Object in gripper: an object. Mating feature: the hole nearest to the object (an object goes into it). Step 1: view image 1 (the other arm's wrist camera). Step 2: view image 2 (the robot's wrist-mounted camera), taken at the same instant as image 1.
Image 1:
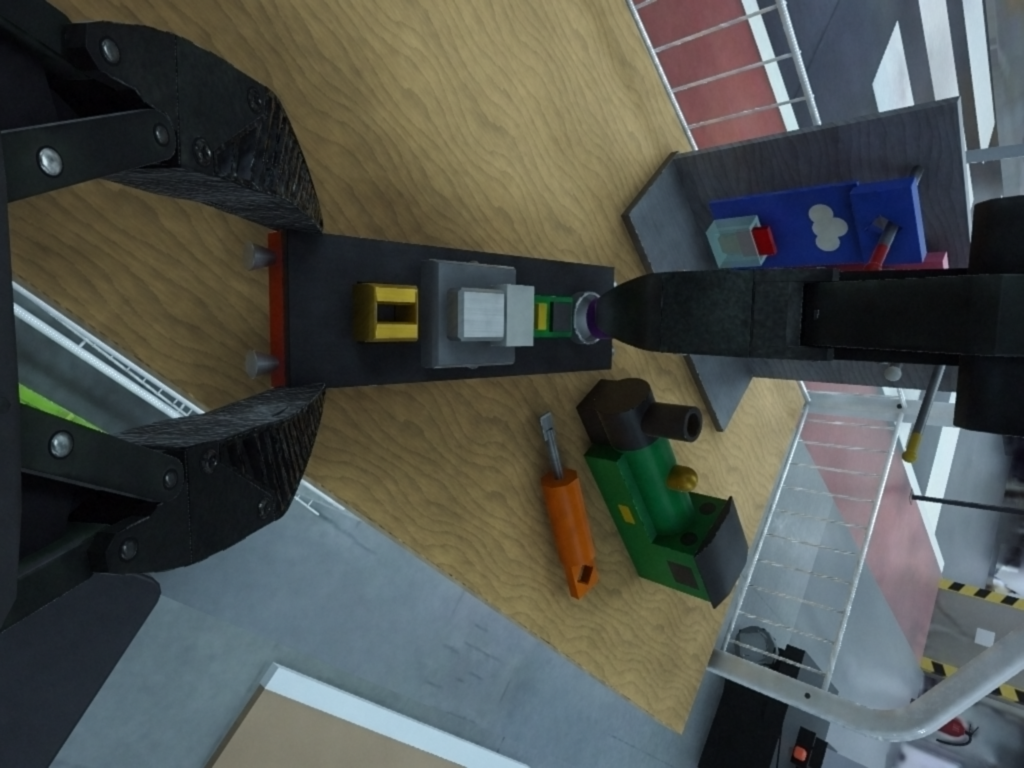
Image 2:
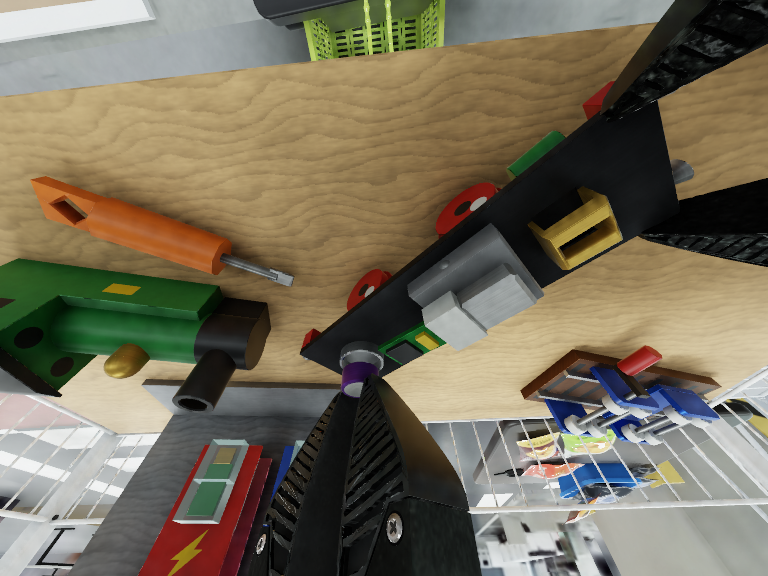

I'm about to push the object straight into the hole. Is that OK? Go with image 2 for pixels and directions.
No. Swing the object's back end 2 degrees to the near side, pivoting on its leading end. Then guide it straight in.
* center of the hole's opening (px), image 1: (590, 318)
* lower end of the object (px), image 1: (598, 318)
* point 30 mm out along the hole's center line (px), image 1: (649, 318)
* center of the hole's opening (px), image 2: (361, 363)
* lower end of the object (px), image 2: (360, 370)
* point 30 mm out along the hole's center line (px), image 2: (356, 426)
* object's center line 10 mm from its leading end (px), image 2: (359, 390)
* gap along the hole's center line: 3.8 mm
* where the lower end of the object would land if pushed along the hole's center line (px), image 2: (361, 364)
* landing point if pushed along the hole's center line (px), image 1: (591, 318)
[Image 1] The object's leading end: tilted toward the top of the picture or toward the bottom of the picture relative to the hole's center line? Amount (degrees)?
down, 2 degrees
